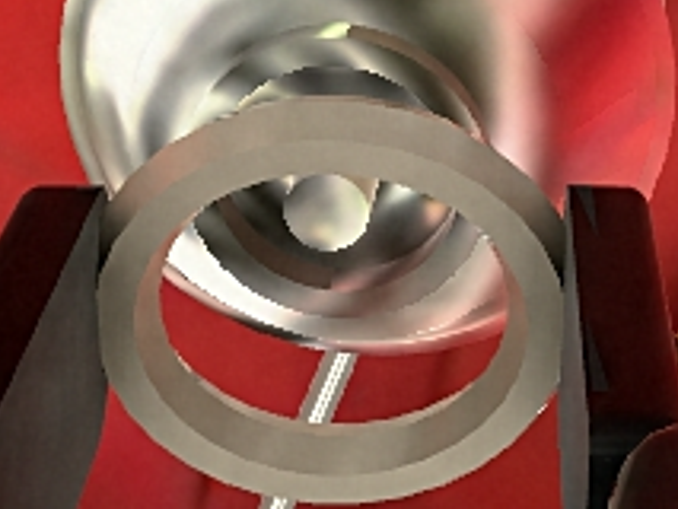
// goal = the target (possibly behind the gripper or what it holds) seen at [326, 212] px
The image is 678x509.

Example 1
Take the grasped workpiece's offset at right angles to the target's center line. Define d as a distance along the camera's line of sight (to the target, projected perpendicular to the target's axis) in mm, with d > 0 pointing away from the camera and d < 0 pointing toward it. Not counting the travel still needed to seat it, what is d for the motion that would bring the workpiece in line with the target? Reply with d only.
5.5
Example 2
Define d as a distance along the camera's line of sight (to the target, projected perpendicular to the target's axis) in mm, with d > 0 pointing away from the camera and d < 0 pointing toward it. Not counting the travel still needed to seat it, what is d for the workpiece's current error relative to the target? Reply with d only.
-5.5
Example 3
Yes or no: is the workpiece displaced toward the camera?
Yes
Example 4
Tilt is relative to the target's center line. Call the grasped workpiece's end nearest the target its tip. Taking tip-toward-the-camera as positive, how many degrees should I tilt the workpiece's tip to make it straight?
-9 degrees
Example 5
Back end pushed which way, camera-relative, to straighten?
Toward the camera.
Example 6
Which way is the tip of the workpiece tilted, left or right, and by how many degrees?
Left, 6 degrees
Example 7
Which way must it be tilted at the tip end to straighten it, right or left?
right
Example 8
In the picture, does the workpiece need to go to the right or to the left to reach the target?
It needs to go to the left.
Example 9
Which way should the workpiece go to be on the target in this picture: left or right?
left
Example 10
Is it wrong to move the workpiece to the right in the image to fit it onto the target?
Yes
